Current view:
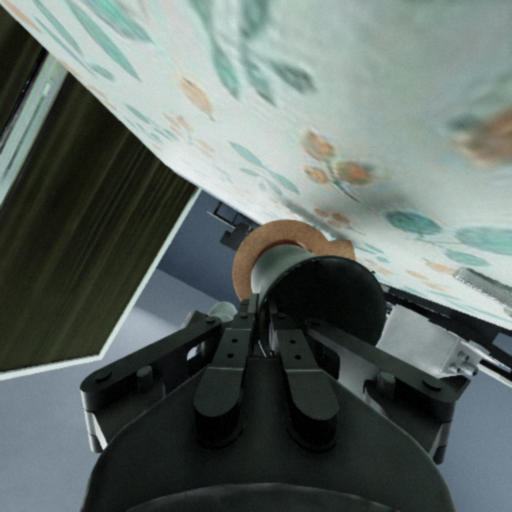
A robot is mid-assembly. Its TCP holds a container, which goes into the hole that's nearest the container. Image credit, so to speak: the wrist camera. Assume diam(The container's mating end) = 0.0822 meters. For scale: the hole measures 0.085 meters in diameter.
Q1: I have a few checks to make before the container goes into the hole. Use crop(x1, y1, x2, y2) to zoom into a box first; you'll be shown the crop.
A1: crop(200, 170, 350, 320)
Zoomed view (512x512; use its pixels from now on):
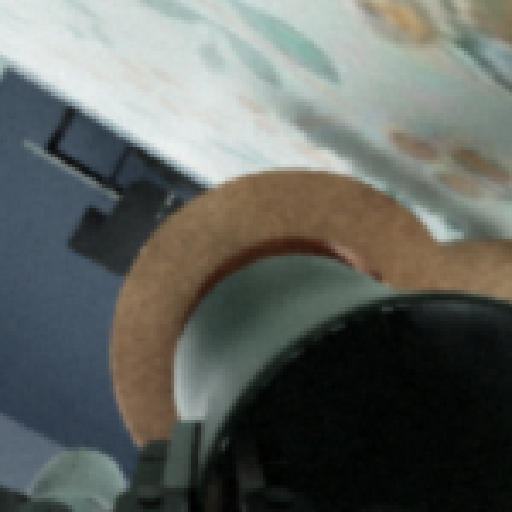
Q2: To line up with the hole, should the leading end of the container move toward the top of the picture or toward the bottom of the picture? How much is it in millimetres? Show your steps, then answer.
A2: Leading end at (291, 372), hole at (293, 352)
Gap along the axis ≈ 14.5 mm
Pushed straight in, it lands at (283, 363)
Its miss has a component of 10.5 px toward the bottom of the picture
Scale that way ≈ 2.67 px/mm
Offset = 10.5 / 2.67 = 3.9 mm
Answer: up, 3.9 mm
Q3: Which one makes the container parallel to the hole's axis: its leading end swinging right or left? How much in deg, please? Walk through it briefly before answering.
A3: Leading end at (291, 372)
50 mm back along its center line: (342, 428)
If it were straight, that would be at (333, 415)
The difference has a component of 9.1 px right
At about 3.69 px/mm, that's 9.1 / 3.69 = 2.5 mm
Its tail end leans asin(2.5 / 50) = 3° that way, so its leading end points left
Answer: right, 3°
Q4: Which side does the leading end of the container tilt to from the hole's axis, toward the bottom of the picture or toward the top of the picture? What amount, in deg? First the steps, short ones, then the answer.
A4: Leading end at (291, 372)
50 mm back along its center line: (342, 428)
If it were straight, that would be at (333, 415)
The difference has a component of 13.2 px toward the bottom of the picture
At about 3.65 px/mm, that's 13.2 / 3.65 = 3.6 mm
Its tail end leans asin(3.6 / 50) = 4° that way, so its leading end points toward the top of the picture
Answer: up, 4°
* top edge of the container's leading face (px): (296, 254)
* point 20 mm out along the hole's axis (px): (306, 364)
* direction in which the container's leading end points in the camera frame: [-0.11, -0.18, 0.98]
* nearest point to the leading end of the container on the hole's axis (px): (302, 360)
